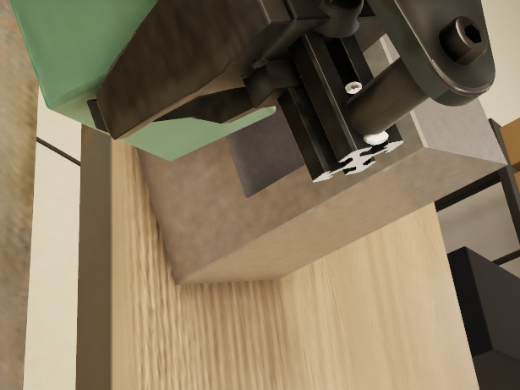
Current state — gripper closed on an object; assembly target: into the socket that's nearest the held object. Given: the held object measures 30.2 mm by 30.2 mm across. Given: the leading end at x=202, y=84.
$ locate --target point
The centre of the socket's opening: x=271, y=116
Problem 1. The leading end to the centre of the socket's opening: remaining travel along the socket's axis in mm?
20 mm
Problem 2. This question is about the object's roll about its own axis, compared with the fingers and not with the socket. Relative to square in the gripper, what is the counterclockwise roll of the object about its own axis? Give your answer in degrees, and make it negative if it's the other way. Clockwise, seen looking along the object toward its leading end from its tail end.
-1
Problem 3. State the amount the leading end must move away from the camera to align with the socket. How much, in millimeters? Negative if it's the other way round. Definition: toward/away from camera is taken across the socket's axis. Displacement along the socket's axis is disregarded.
-8
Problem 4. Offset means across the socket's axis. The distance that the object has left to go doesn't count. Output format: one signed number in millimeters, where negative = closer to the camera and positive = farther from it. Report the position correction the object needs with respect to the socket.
-8
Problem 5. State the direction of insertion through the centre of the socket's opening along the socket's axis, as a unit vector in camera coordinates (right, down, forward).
[0.60, 0.04, 0.80]
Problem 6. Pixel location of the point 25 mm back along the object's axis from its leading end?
x=166, y=55
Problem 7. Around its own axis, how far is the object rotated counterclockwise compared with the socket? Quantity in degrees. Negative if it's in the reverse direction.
0
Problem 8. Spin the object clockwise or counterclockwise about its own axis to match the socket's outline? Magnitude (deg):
0 deg
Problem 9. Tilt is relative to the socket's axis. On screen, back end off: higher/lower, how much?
Higher, 9°
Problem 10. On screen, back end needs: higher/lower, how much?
Lower, 9°
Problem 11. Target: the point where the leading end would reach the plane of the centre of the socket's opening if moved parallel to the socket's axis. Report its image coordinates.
x=253, y=96
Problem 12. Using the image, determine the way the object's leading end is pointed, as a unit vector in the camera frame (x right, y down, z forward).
[0.24, 0.11, 0.97]
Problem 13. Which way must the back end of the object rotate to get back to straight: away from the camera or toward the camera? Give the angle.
Away from the camera, 22°
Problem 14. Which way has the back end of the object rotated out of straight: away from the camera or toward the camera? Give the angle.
Toward the camera, 22°
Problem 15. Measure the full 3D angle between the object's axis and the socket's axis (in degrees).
23
